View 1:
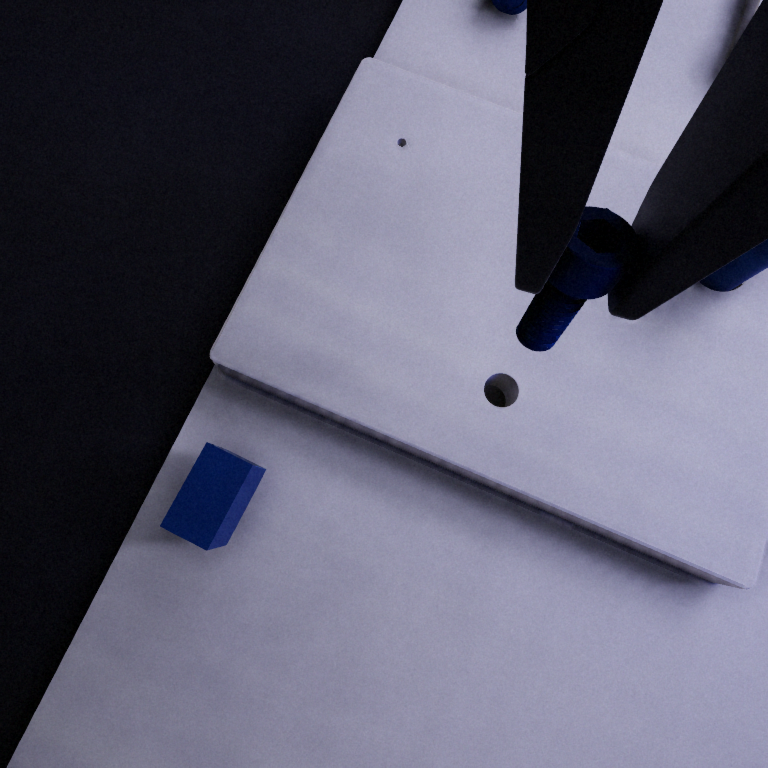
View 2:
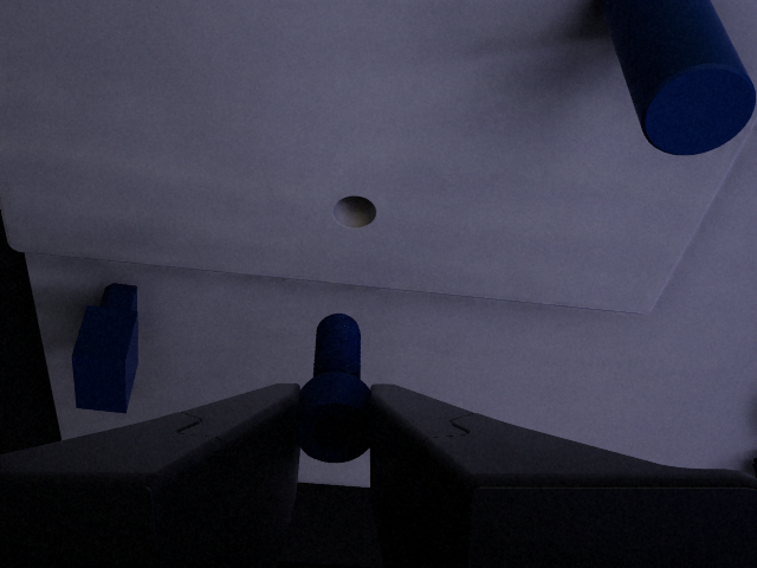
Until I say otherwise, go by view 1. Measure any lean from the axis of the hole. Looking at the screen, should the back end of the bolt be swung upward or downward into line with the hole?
downward

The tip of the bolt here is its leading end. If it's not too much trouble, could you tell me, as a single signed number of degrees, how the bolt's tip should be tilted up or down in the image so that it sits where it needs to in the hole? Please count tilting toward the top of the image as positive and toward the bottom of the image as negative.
+15°

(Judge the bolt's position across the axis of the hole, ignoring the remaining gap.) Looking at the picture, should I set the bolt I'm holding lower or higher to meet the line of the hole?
lower

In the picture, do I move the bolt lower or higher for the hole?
Move it lower in the picture.

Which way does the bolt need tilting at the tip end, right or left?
Right

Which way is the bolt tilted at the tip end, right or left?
Left

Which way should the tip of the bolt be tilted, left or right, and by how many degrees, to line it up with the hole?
Right, 5 degrees

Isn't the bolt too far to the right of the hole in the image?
No
